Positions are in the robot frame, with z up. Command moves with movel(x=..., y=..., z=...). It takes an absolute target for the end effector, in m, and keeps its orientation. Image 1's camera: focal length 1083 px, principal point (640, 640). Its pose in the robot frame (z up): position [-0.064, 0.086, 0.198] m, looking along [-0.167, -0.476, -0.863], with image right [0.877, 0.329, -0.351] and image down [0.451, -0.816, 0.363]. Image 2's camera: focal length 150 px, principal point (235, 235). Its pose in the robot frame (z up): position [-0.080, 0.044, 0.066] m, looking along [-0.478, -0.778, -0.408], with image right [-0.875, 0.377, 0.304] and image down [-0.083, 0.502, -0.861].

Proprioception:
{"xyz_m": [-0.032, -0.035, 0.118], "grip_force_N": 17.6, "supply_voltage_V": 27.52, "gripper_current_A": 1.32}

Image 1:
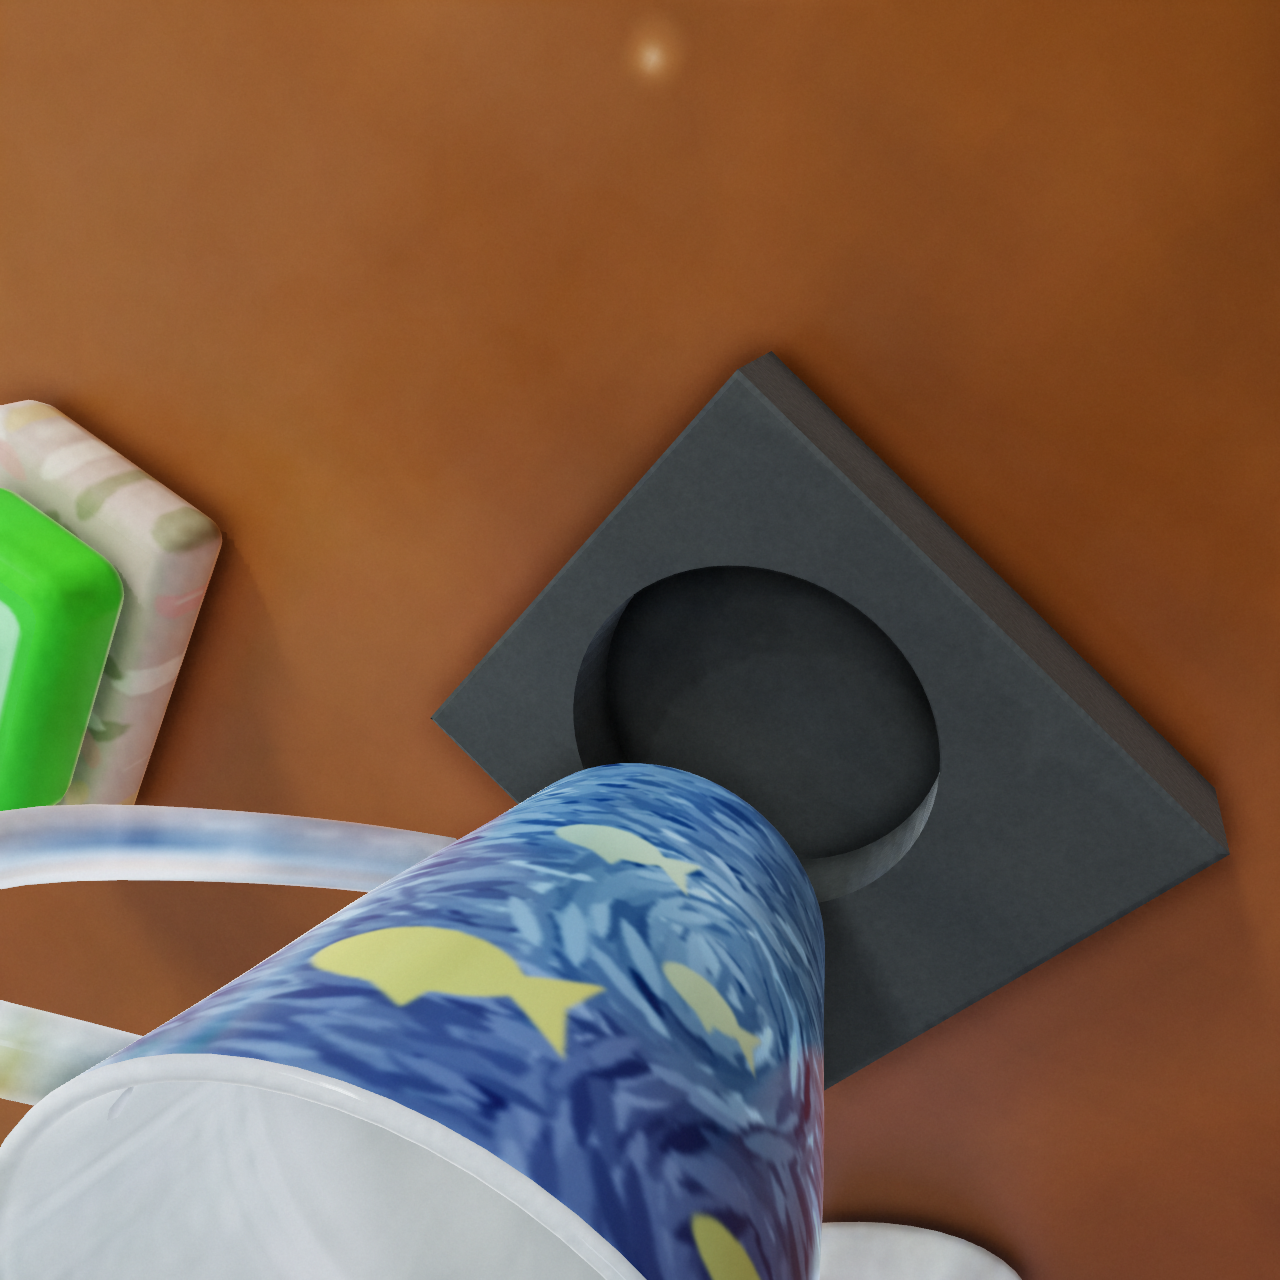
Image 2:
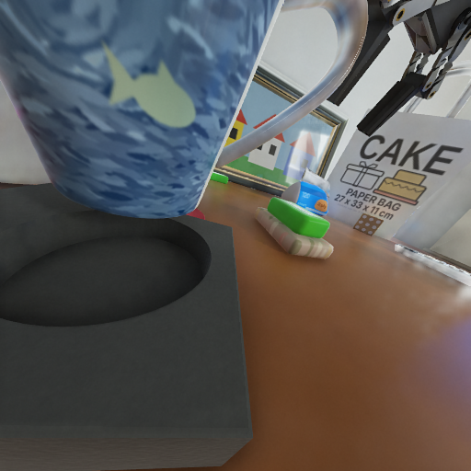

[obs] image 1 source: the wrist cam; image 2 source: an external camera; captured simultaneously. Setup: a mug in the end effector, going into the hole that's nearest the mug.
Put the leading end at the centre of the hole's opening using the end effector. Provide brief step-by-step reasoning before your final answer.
Now at [-0.032, -0.035, 0.118]
Move by [0.000, 0.035, -0.013]
x: -0.032 + 0.000 = -0.032
y: -0.035 + 0.035 = 0.000
z: 0.118 - 0.013 = 0.105
=> movel(x=-0.032, y=0.000, z=0.105)
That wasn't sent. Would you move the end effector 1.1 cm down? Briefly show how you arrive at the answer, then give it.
Now at [-0.032, -0.035, 0.118]
Move by [0.000, 0.000, -0.011]
x: -0.032 + 0.000 = -0.032
y: -0.035 + 0.000 = -0.035
z: 0.118 - 0.011 = 0.107
=> movel(x=-0.032, y=-0.035, z=0.107)
